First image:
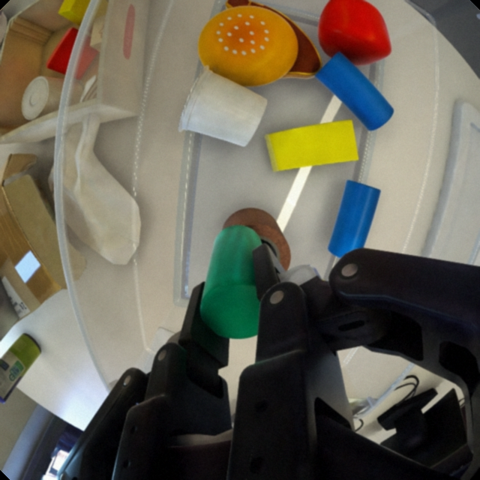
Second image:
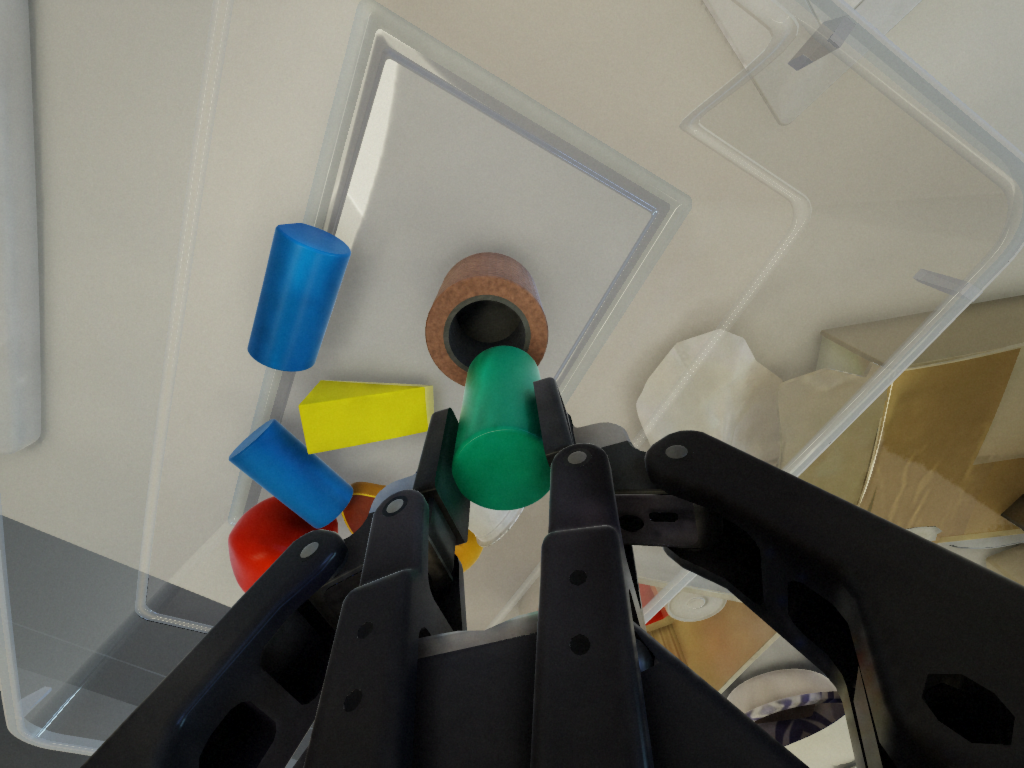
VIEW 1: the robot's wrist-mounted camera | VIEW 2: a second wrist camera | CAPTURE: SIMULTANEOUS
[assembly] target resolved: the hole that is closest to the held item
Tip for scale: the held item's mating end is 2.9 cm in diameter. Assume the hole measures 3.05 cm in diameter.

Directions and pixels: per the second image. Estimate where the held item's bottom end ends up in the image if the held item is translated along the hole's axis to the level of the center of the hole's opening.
(503, 370)

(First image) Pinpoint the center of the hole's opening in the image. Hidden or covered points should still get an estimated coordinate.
(253, 260)

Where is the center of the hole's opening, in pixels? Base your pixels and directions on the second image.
(487, 337)

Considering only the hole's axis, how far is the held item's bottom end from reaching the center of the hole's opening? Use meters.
0.0067 m

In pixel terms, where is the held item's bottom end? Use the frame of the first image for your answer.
(237, 247)

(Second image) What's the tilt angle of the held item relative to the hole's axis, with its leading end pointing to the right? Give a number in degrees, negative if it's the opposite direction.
0

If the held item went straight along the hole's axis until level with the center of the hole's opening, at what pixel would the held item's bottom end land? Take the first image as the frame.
(237, 243)

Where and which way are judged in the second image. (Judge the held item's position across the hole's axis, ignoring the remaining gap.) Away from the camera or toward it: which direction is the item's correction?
Toward the camera.

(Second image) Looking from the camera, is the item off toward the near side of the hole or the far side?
Far side

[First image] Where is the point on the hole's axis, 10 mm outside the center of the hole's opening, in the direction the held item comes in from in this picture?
(254, 267)

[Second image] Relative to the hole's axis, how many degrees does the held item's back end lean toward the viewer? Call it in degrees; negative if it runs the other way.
1

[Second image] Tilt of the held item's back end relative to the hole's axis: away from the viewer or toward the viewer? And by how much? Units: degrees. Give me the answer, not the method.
toward, 1°

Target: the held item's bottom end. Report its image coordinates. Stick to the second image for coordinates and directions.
(503, 377)
